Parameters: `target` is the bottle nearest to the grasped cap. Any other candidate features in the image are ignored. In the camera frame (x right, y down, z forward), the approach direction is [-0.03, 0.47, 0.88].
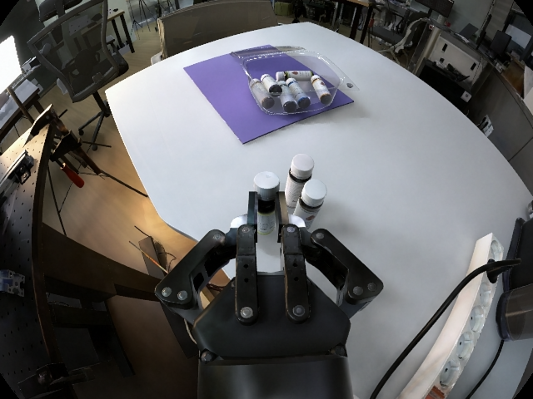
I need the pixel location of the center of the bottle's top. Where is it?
(265, 196)

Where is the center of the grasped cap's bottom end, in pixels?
(266, 191)

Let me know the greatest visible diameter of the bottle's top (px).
18 px

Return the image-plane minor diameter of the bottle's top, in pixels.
16 px

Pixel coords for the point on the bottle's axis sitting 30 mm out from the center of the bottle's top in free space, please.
(266, 177)

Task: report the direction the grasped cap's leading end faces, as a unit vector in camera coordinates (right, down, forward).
[-0.03, 0.69, 0.73]

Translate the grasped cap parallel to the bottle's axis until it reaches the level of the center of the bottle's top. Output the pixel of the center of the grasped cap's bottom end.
(266, 196)

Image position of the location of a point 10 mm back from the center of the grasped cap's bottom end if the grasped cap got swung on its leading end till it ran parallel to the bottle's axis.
(266, 185)

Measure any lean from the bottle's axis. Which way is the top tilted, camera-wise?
Away from the camera.

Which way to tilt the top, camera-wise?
Toward the camera.
